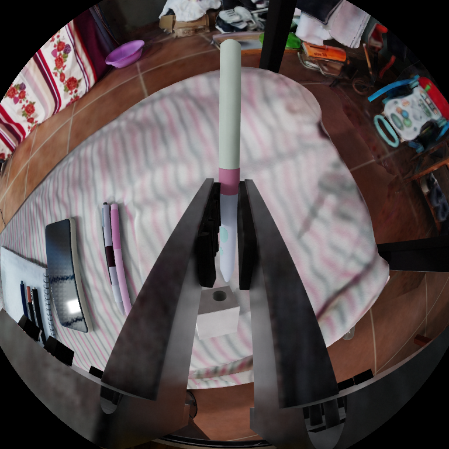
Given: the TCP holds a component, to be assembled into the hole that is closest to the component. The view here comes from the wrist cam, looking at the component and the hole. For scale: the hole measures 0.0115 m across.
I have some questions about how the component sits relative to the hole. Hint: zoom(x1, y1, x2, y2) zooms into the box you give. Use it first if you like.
zoom(160, 240, 270, 350)
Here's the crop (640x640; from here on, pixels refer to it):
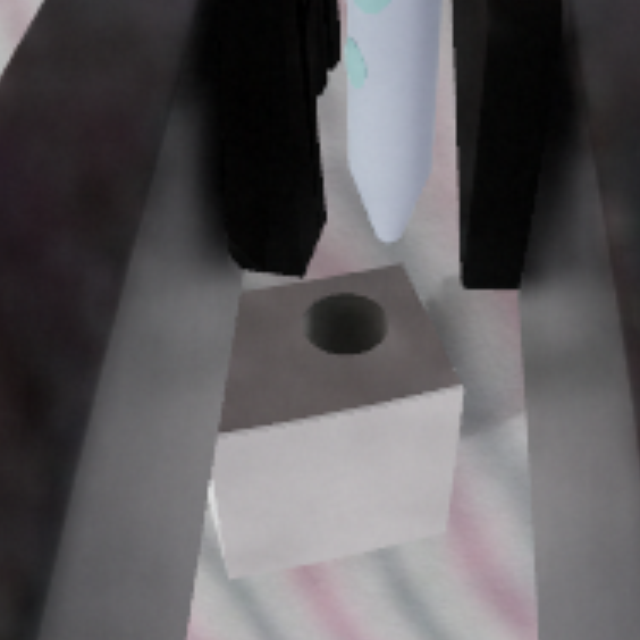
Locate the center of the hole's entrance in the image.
[345, 323]
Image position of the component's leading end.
[389, 232]
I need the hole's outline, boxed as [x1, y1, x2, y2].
[302, 293, 389, 354]
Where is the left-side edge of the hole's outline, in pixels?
[301, 322]
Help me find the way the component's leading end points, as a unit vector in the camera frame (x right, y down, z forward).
[-0.01, 0.85, 0.53]
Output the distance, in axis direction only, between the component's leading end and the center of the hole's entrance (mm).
21.9 mm
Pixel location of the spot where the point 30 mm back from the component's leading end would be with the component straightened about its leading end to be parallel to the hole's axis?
[397, 5]
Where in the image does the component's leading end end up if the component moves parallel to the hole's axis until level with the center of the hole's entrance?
[384, 357]
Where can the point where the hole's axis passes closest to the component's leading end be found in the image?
[346, 198]
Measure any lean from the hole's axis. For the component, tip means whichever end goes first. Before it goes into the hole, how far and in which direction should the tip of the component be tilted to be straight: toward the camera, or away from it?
9.1° toward the camera
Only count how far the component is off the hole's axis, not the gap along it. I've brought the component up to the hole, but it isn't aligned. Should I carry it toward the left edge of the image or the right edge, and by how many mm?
The left edge, 5.1 mm
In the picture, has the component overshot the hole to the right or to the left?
It has overshot to the right.
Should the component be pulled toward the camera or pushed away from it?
pushed
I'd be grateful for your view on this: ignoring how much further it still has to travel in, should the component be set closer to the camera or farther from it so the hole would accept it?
farther
